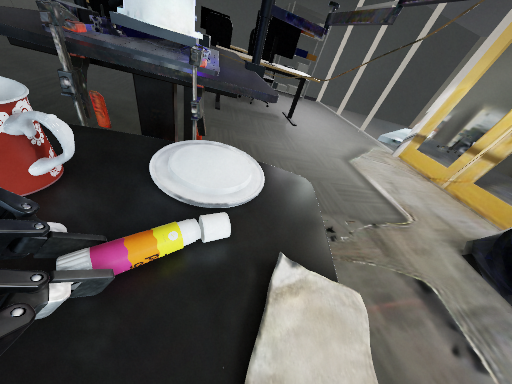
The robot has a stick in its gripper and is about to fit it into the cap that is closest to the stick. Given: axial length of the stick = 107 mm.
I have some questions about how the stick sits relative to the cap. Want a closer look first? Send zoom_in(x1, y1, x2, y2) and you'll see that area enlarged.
zoom_in(100, 180, 230, 310)
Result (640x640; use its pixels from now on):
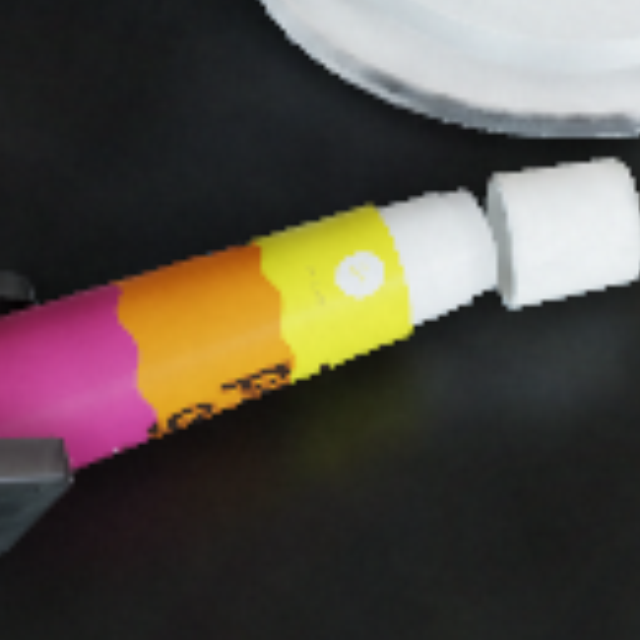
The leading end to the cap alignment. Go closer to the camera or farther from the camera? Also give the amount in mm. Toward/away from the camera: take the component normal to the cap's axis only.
Can't tell exactly from this view: somewhere between 17.0 mm closer and 9.0 mm farther. A closer look or another angle would help.
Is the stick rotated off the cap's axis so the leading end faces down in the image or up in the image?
Up
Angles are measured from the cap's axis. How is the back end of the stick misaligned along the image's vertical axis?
Tilted down
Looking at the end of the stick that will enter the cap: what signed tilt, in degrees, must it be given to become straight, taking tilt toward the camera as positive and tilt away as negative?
10°
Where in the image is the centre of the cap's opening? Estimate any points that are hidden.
(500, 241)
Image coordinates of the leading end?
(476, 238)
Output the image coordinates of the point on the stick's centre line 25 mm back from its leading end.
(364, 278)
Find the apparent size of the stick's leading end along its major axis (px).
103
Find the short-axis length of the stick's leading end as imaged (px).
34
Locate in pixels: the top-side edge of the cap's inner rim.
(492, 180)
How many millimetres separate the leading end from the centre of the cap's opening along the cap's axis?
4.4 mm
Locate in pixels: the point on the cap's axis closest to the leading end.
(480, 245)
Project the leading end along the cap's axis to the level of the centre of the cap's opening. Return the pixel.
(495, 235)
